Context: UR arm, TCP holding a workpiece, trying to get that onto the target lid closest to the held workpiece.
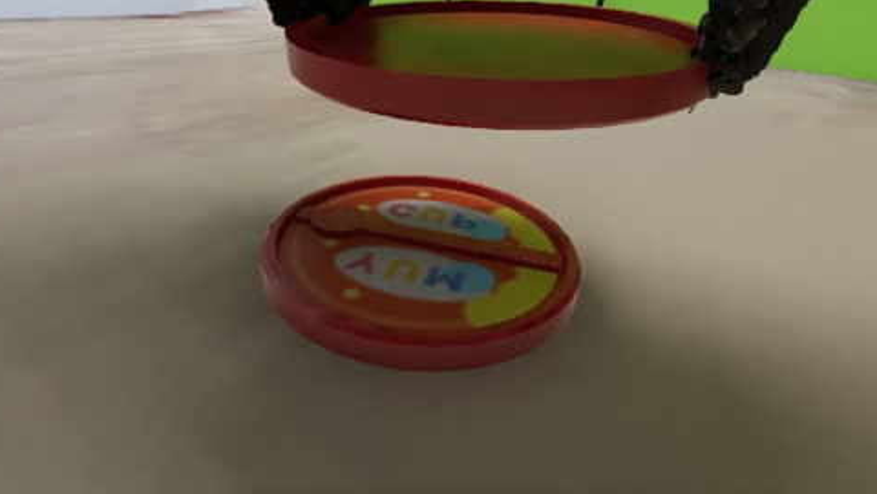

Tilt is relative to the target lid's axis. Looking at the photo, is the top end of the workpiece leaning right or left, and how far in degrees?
Left, 2°
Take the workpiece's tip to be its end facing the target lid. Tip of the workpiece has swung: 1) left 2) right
2
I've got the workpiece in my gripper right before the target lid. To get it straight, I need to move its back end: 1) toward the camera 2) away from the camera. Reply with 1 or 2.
2
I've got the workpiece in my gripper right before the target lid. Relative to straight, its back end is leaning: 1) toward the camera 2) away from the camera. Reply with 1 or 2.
1
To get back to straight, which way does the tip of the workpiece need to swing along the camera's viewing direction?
Toward the camera
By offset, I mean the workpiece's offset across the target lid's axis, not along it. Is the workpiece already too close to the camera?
Yes
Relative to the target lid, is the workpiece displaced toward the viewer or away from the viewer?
Toward the viewer
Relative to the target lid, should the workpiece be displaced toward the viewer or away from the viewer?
Away from the viewer
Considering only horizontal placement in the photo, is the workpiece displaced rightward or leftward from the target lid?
It's displaced rightward.
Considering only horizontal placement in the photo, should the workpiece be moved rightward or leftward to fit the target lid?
It should be moved leftward.
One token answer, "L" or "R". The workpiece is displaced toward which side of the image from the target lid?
R
